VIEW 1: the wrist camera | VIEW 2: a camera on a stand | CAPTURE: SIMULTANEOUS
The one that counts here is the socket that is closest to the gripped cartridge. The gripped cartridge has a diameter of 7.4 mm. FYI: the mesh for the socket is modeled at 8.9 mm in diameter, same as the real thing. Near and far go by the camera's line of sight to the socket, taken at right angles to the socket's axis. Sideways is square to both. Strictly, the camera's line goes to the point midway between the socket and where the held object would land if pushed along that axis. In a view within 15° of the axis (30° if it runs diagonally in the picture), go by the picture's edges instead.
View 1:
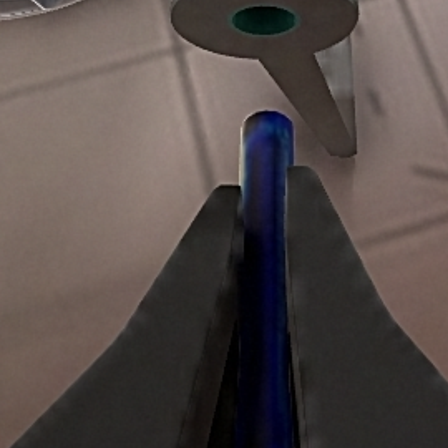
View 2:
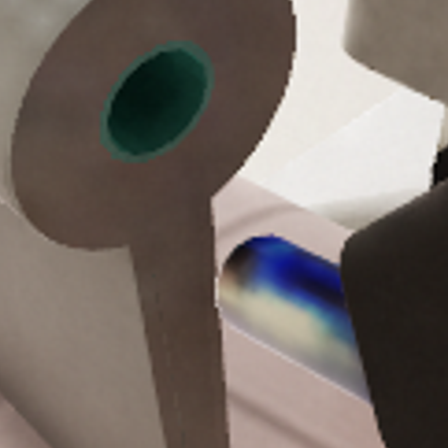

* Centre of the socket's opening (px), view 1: [264, 20]
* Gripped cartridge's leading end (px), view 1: [267, 123]
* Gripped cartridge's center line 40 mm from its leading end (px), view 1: [266, 441]
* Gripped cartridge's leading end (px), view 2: [250, 279]
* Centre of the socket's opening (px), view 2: [157, 102]
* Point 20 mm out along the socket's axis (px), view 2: [344, 250]
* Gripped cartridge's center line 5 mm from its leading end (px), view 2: [298, 304]
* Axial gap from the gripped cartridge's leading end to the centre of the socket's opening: 11.7 mm
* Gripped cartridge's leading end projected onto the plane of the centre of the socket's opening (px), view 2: [150, 194]
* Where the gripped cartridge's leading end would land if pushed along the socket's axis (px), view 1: [267, 47]
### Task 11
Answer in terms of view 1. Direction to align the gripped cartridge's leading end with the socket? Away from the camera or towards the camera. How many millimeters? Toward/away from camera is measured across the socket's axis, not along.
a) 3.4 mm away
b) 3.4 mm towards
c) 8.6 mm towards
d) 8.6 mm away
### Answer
c
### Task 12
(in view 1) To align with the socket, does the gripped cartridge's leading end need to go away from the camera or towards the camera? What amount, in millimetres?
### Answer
Towards, 8.6 mm
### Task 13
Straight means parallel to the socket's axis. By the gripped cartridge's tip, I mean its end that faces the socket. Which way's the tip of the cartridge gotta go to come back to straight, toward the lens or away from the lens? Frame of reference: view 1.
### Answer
Toward
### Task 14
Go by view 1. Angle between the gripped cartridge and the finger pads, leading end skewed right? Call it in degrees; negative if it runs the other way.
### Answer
0
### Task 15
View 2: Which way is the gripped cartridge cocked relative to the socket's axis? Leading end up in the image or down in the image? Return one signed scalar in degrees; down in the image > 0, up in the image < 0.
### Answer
10
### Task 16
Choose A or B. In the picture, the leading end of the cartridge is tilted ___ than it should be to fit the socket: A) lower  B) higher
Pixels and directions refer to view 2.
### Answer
A
